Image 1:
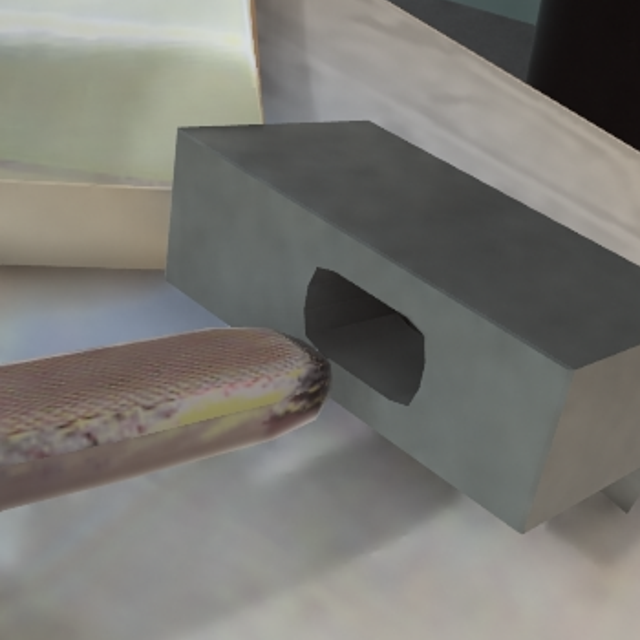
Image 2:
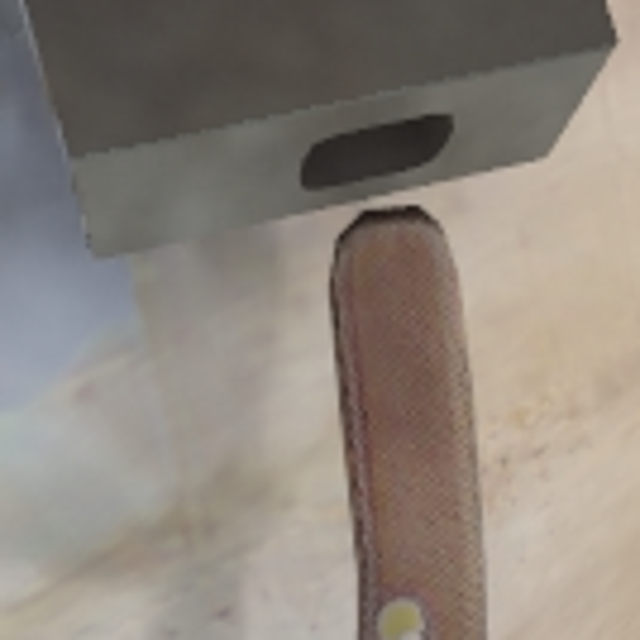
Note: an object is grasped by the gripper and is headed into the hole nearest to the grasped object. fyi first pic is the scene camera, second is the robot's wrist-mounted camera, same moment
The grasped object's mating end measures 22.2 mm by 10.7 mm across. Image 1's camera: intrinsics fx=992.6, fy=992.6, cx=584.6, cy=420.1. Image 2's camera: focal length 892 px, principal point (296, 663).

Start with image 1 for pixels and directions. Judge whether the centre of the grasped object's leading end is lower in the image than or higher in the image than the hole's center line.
Lower

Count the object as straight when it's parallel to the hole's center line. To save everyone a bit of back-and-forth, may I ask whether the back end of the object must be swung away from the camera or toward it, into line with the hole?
Toward

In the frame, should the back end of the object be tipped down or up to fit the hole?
down

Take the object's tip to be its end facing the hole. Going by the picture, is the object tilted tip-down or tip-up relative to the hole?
tip-down

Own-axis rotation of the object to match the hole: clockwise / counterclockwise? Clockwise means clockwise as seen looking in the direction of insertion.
Clockwise

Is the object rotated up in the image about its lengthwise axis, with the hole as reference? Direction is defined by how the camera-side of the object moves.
Yes

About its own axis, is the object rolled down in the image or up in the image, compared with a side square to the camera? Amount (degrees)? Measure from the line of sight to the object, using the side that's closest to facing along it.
Down, 27 degrees

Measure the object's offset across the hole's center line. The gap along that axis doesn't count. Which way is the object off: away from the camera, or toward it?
away

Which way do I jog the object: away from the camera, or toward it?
toward
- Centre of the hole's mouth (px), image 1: (362, 335)
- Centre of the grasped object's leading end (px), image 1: (313, 367)
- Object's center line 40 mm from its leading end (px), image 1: (12, 427)
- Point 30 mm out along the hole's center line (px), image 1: (189, 381)
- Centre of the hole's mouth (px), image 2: (375, 153)
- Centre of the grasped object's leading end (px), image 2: (389, 216)
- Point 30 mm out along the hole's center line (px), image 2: (428, 326)
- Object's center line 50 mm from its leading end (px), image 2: (408, 515)
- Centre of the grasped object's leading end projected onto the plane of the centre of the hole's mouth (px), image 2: (373, 164)
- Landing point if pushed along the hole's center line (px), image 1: (359, 354)
